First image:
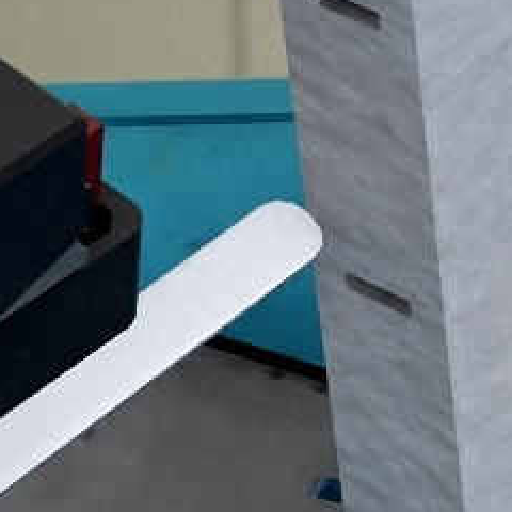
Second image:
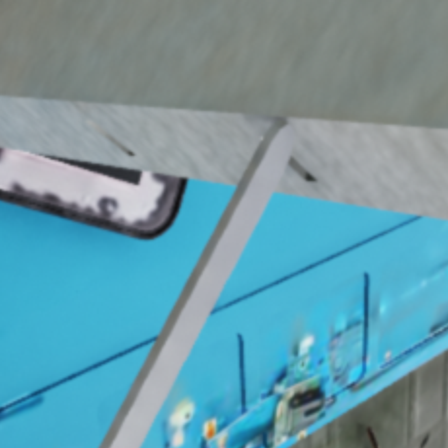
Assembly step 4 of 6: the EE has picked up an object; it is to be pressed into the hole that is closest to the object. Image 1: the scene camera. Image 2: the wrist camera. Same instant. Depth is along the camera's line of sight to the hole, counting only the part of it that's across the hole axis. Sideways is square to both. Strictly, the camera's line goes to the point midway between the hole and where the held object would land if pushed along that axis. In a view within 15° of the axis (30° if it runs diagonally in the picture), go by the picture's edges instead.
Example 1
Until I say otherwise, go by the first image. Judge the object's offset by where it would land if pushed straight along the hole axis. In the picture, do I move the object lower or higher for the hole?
Move it lower in the picture.
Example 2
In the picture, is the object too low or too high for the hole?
It's too high in the picture.
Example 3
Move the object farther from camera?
No
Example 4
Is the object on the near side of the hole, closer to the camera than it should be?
No
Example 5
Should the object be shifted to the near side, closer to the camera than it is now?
Yes
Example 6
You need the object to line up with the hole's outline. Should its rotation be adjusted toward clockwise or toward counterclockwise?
It should be adjusted toward counterclockwise.
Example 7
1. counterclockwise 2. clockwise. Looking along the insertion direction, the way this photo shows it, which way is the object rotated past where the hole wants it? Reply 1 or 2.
2
